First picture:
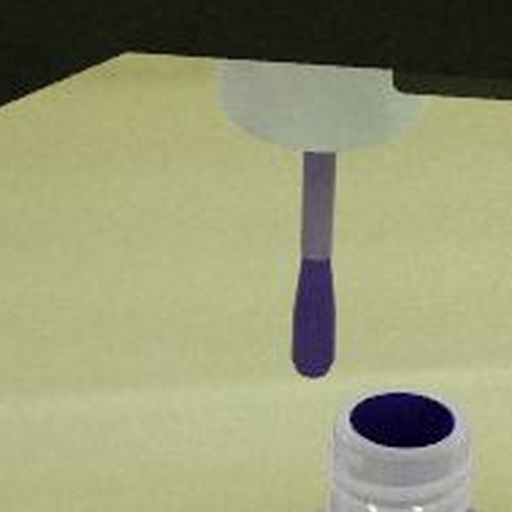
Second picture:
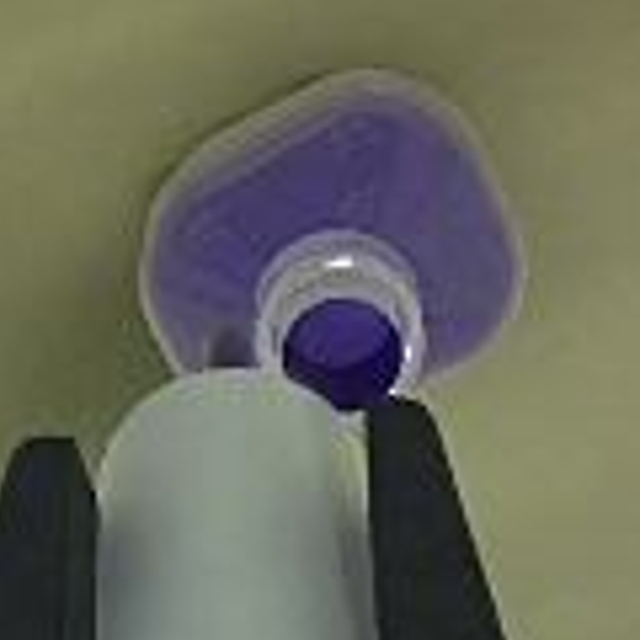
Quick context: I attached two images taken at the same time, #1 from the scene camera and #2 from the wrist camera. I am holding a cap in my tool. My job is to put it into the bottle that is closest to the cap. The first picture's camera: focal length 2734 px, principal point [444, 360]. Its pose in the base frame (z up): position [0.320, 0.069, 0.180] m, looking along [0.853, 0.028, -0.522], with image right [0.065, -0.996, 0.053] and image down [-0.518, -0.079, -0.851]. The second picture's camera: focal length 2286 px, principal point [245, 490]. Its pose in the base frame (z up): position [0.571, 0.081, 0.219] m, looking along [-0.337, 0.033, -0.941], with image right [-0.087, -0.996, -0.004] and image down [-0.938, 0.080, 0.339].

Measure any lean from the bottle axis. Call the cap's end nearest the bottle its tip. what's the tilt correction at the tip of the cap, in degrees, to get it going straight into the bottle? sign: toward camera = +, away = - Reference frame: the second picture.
-5°
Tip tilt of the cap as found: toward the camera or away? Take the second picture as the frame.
As found, the tip is tilted 5° toward the camera.
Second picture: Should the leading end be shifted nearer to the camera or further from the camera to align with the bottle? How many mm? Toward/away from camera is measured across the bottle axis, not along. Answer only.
Further, 2.6 mm
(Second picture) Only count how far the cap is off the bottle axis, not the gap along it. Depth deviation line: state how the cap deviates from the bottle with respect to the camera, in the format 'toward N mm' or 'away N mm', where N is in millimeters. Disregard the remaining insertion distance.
toward 2.6 mm
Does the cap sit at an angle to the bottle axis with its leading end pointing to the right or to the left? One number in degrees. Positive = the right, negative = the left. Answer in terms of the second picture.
-1
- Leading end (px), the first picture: [312, 369]
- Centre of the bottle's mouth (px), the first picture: [402, 419]
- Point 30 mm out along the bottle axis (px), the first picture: [419, 110]
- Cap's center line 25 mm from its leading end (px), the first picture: [321, 126]
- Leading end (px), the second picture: [230, 339]
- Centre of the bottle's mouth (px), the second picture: [342, 356]
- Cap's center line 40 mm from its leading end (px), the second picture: [235, 578]
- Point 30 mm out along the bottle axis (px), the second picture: [359, 489]
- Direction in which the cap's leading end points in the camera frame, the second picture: [-0.01, -0.41, 0.91]
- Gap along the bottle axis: 2.6 mm
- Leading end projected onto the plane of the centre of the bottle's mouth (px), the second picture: [231, 329]
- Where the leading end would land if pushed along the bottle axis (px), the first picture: [311, 394]
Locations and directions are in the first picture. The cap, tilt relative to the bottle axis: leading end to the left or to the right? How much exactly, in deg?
0 degrees
